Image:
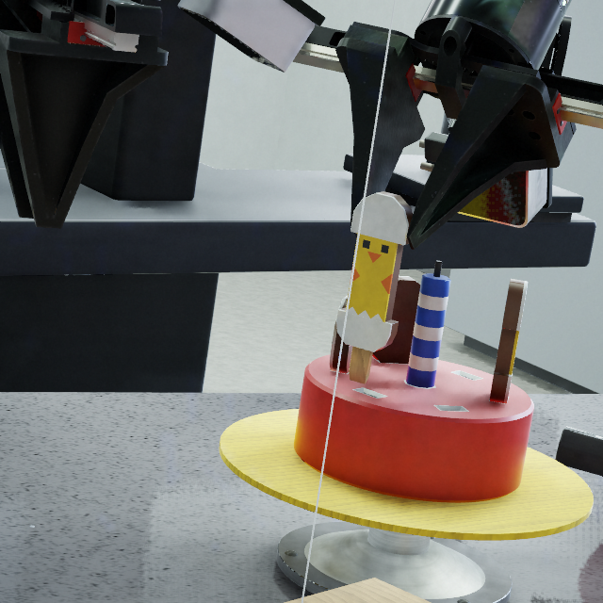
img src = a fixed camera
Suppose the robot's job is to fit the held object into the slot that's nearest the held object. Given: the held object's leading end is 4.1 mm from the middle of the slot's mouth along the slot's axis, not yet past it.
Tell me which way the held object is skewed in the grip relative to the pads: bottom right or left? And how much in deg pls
0°
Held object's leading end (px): (357, 381)
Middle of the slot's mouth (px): (370, 393)
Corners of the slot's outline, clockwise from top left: (355, 389), (363, 388), (384, 396), (376, 397)
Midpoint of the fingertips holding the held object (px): (381, 235)
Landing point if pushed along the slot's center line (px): (356, 390)
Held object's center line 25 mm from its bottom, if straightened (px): (366, 326)
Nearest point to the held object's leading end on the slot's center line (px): (371, 383)
